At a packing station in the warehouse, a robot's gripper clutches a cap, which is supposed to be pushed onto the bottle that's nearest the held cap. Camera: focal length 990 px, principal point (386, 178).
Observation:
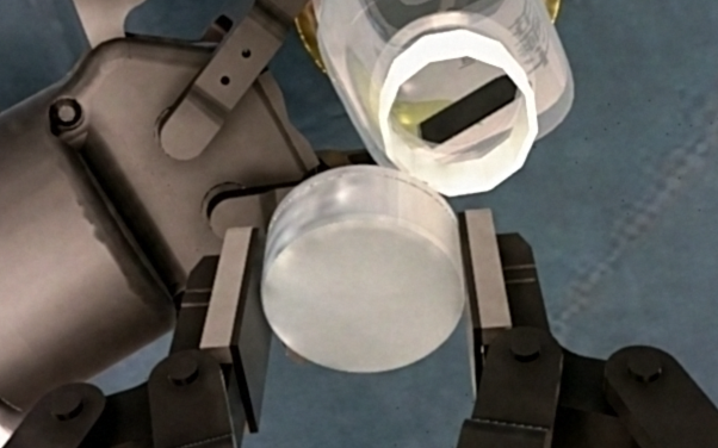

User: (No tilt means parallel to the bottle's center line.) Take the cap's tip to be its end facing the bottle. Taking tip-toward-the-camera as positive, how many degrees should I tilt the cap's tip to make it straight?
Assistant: -9 degrees
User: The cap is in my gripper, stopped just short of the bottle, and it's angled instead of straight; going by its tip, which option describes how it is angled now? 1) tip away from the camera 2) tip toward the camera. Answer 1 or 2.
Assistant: 2
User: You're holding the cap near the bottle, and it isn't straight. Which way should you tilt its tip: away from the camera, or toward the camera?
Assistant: away
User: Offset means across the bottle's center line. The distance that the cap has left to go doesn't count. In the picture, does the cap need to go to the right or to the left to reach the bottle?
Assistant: It needs to go to the right.
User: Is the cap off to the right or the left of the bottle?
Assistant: It's off to the left.
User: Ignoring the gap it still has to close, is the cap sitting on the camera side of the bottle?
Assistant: No
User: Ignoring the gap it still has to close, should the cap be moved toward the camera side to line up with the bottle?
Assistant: Yes
